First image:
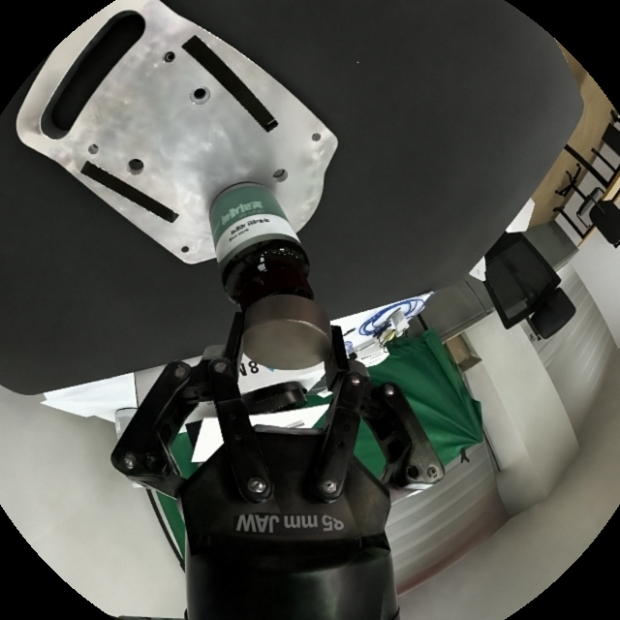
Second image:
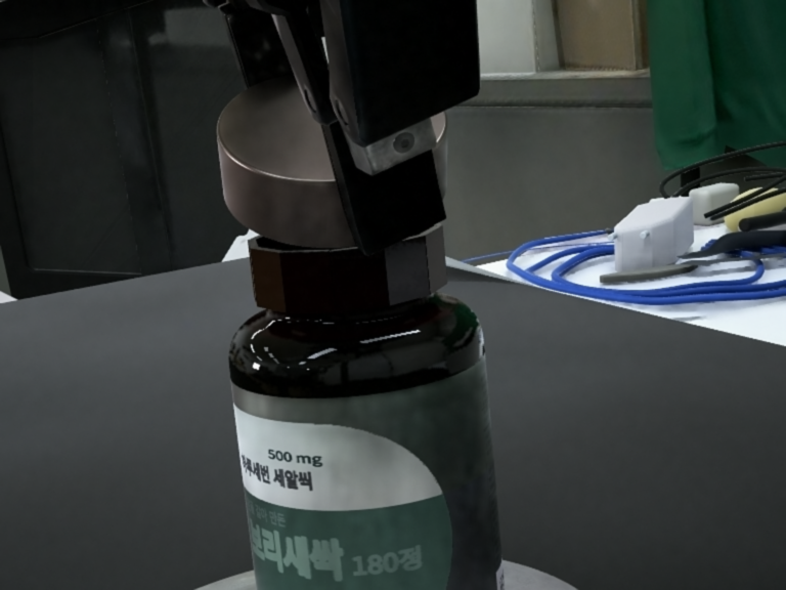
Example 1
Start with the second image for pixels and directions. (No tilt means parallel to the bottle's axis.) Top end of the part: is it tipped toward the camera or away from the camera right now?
toward
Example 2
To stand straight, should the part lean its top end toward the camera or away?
away
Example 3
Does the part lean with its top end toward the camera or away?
toward
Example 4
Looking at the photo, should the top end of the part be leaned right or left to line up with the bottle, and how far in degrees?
Left, 3°
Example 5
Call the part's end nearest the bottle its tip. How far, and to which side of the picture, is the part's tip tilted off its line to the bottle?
3° to the left
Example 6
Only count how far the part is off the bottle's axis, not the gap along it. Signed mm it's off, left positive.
1.0 mm
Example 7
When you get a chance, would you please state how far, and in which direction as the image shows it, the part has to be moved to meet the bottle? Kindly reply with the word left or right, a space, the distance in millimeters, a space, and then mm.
right 1.0 mm
